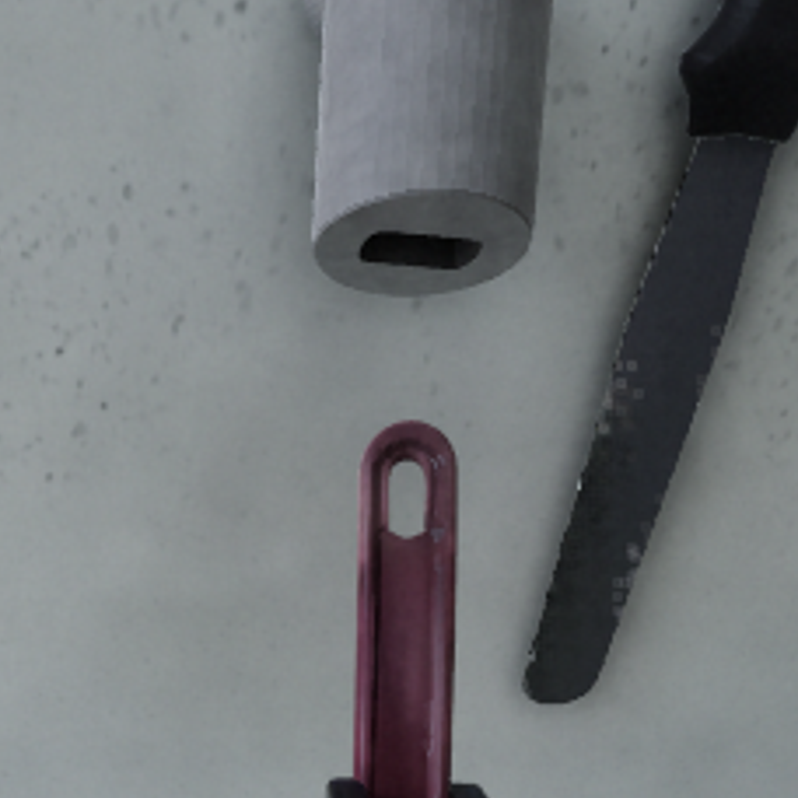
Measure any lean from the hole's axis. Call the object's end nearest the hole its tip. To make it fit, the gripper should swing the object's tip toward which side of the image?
Right
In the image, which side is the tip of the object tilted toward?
Left
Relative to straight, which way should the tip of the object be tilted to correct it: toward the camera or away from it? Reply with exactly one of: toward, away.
toward
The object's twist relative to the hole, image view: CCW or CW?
CCW
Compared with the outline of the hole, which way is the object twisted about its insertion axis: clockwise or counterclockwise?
It's twisted counterclockwise.
